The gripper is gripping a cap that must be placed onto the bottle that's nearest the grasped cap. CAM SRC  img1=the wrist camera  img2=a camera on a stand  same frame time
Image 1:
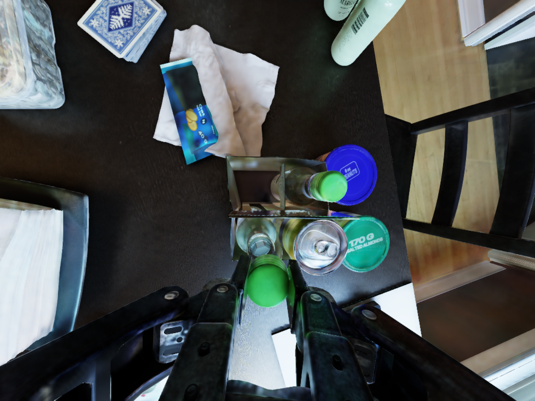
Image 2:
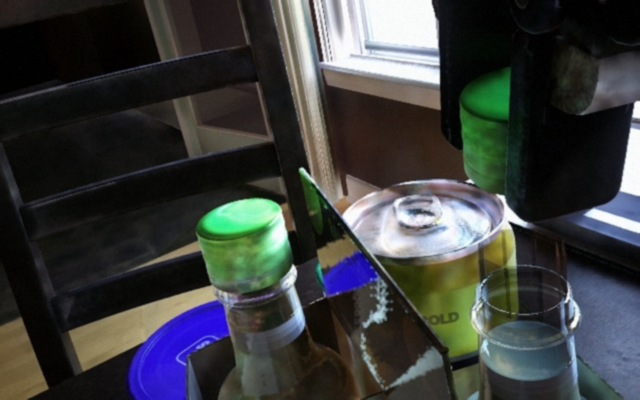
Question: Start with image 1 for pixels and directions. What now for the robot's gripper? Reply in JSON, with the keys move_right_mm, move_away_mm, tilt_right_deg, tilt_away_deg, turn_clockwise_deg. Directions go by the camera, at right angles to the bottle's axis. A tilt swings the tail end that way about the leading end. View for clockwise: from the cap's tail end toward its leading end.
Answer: {"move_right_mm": 0.4, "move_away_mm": -2.2, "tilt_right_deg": 7, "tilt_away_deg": 7, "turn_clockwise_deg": 0}
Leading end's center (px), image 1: (267, 272)
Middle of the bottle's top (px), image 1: (263, 257)
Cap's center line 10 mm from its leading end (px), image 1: (267, 279)
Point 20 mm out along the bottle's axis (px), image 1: (267, 269)
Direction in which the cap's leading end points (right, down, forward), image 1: [0.00, 0.00, 1.00]
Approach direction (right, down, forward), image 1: [-0.15, -0.07, 0.99]
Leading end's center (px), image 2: (524, 163)
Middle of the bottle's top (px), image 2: (520, 248)
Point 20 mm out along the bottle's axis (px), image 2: (516, 170)
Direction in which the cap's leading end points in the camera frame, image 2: [0.20, 0.80, 0.56]
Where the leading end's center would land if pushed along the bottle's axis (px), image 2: (528, 245)
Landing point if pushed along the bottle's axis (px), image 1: (263, 259)
